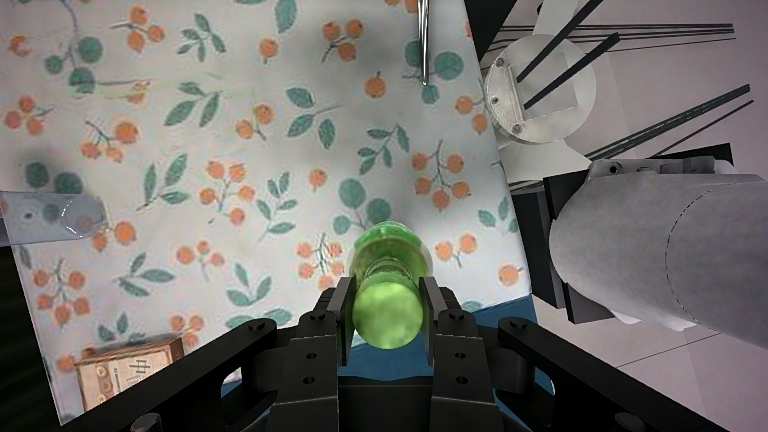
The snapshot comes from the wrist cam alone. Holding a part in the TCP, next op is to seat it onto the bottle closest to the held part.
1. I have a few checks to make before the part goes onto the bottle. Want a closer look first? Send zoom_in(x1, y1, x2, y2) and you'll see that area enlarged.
zoom_in(340, 230, 450, 340)
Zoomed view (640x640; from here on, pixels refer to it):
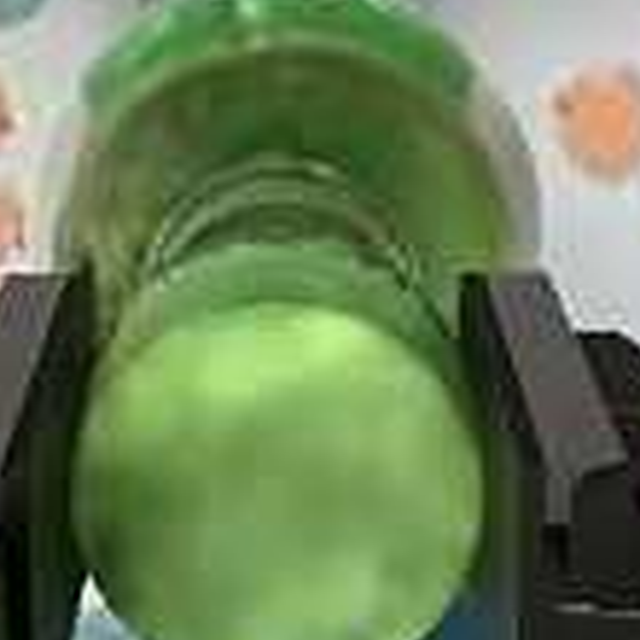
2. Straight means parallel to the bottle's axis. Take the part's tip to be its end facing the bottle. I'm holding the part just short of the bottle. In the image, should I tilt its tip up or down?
Down
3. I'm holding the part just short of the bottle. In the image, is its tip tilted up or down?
Up
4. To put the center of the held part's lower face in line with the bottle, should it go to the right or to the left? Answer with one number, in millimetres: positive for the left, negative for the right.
0.1
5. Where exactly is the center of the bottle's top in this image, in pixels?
[280, 339]
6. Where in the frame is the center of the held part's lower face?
[279, 411]
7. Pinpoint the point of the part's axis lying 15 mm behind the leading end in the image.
[276, 492]
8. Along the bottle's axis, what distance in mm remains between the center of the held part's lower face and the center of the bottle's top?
Can't tell exactly from nearly end-on: about 15 to 34 mm. A side view would help.
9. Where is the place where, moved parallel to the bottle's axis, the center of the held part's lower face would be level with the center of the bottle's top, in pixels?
[281, 341]
